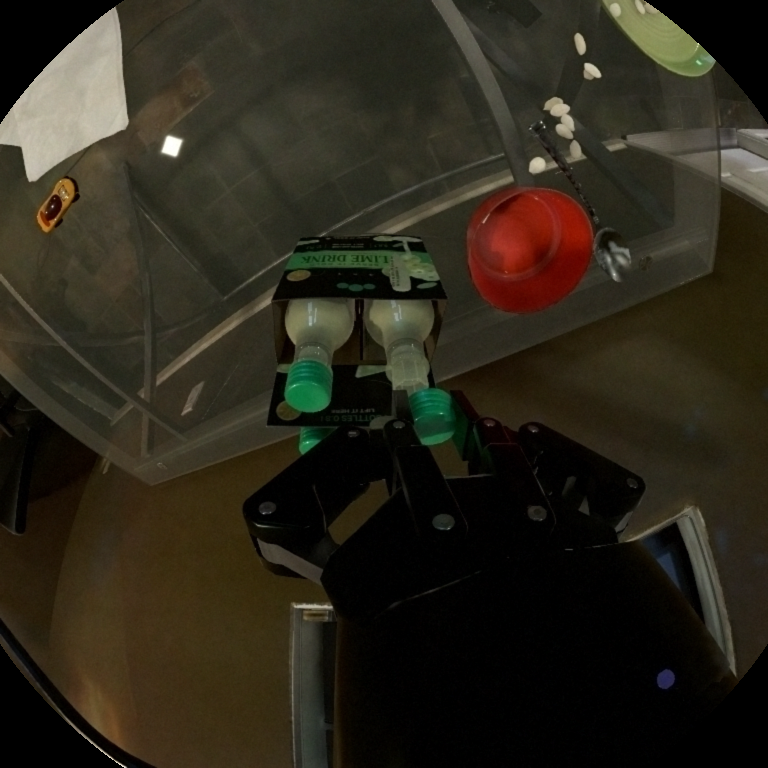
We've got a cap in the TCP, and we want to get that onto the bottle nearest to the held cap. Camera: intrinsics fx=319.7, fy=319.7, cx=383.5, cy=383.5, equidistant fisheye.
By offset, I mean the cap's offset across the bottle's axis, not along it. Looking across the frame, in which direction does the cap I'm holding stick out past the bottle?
To the right.

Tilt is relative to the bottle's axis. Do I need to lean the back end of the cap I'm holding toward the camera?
No.

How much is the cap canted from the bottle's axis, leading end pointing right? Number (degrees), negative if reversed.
1

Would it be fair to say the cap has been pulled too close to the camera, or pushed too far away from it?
pushed

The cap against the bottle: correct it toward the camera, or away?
toward the camera

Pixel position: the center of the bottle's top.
(410, 390)

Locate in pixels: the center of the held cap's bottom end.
(428, 404)

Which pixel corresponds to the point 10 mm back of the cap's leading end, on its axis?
(430, 419)

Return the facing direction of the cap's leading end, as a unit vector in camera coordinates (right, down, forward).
[-0.02, -0.67, 0.74]

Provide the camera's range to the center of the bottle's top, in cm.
17.2 cm

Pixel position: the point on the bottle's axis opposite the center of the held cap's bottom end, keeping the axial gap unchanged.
(412, 403)

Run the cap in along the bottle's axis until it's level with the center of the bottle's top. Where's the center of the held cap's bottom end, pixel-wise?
(425, 392)
